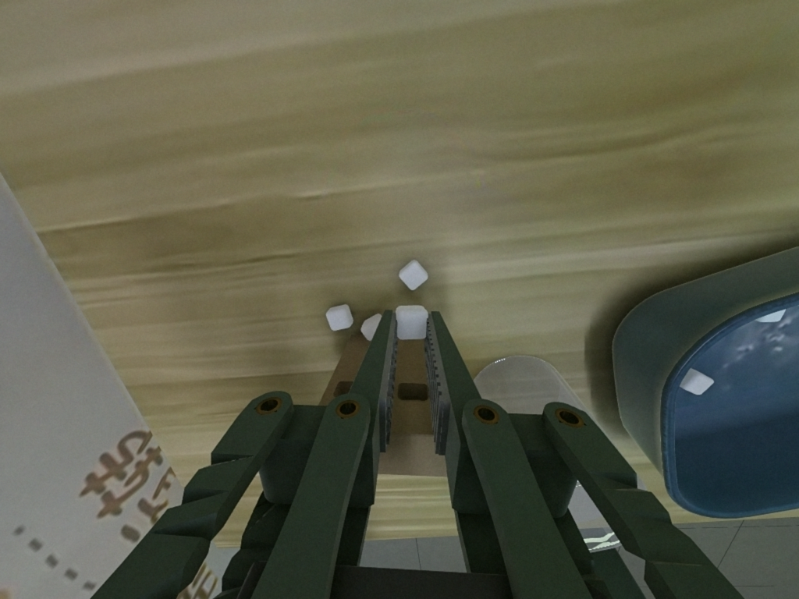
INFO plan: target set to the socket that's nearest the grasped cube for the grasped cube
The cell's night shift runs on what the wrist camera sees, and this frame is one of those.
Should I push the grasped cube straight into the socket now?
Not yet. Tilt the grasped cube's back end 4° nearer to the camera, pivoting on its leading end. Roll it 10° clockwise, as seen from its back end. Shift the grasped cube 0.21 cm to the right and 0.69 cm nearer to the camera. Then slide it straight in.
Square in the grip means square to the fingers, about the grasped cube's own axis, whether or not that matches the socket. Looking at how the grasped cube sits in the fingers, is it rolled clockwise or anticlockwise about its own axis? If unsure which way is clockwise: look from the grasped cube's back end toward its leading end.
Anticlockwise
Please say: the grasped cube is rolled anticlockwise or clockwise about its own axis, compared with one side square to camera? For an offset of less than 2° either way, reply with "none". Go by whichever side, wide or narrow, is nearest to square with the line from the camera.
Anticlockwise
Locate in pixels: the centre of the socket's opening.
(412, 391)
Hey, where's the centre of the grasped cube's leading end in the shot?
(410, 335)
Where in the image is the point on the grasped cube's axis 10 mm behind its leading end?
(411, 318)
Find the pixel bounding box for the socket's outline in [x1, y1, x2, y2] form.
[397, 382, 429, 400]
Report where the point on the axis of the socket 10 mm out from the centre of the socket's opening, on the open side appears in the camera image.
(413, 376)
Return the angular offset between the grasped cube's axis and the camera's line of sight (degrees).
66
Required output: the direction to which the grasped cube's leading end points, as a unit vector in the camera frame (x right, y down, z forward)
[-0.02, 0.96, 0.28]
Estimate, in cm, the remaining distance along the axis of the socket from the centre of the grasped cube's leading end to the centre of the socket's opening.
3.17 cm
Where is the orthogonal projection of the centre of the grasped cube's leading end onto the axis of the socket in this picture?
(414, 342)
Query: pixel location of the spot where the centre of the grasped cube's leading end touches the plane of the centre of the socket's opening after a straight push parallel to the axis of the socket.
(409, 383)
